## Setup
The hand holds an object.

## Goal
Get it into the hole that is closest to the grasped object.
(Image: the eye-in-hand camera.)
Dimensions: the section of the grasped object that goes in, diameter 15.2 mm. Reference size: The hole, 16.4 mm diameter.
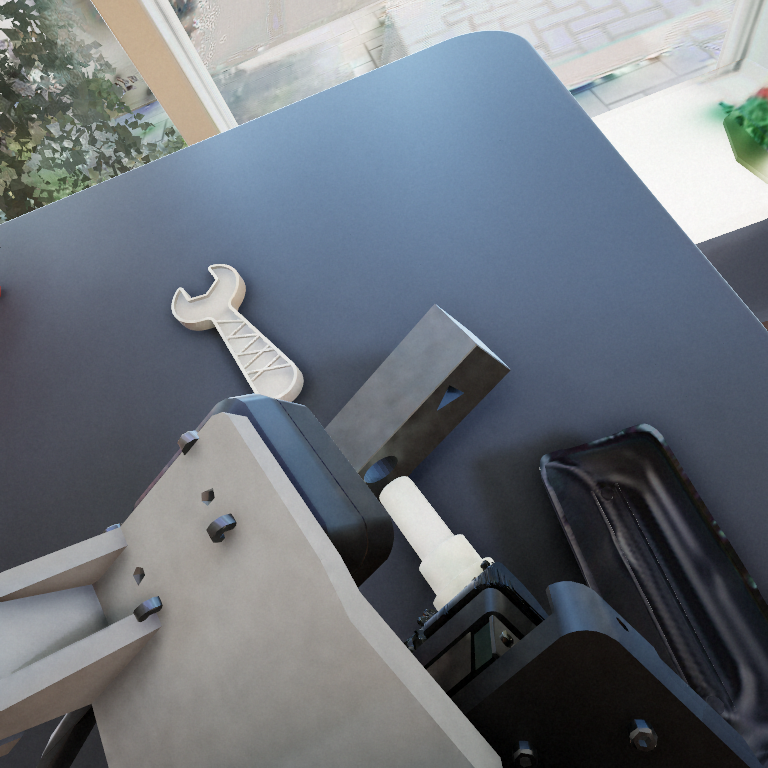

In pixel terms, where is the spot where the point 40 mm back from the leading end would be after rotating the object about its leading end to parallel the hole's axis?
[452, 571]
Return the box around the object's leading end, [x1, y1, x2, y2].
[378, 474, 409, 500]
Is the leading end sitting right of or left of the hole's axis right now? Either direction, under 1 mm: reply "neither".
neither
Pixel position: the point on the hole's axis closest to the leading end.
[392, 486]
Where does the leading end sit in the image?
[393, 487]
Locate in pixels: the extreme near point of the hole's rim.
[375, 462]
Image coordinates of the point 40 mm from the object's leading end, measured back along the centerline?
[454, 570]
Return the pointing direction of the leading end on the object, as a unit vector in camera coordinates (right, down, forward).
[-0.55, -0.65, 0.53]
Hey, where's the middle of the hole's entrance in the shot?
[381, 469]
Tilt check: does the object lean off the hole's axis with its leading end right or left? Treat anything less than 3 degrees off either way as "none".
none
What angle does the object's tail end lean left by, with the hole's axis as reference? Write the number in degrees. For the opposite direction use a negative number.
-1.2
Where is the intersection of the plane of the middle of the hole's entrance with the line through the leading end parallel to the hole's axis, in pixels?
[382, 471]
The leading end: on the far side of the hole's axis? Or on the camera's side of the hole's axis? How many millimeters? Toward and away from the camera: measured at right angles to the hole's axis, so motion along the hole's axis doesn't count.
Far side, 2.0 mm
